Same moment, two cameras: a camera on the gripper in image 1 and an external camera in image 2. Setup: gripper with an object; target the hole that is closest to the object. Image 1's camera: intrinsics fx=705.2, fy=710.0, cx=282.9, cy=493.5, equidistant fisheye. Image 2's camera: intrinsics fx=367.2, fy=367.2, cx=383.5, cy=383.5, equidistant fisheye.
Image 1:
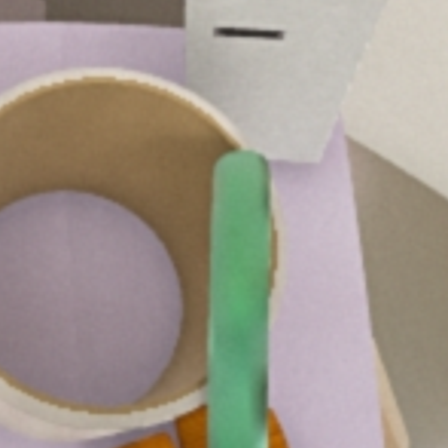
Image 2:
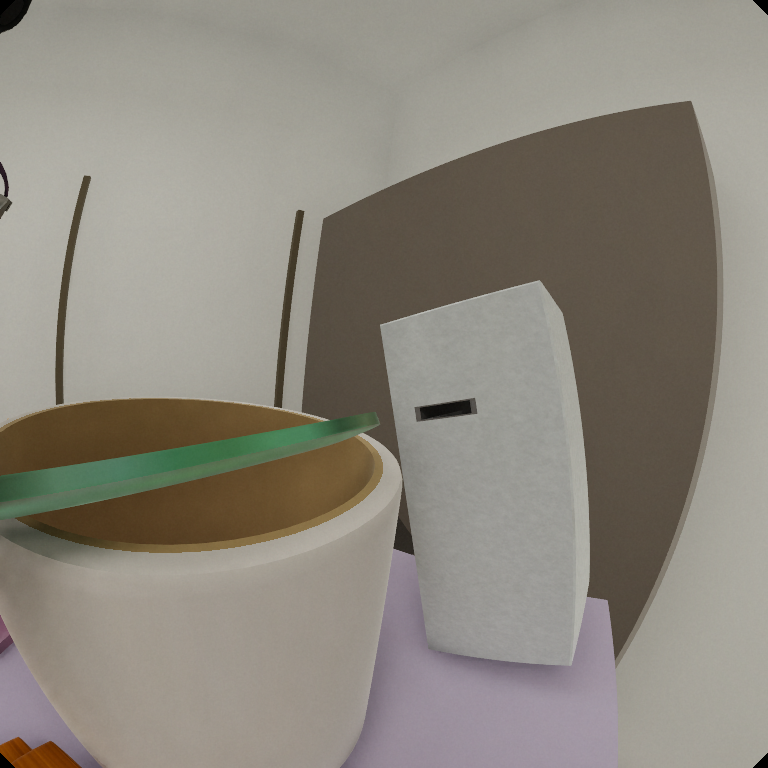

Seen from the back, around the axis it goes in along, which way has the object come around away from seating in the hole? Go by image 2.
Counterclockwise
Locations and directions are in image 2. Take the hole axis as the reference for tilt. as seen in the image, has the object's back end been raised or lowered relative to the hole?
it's been lowered.
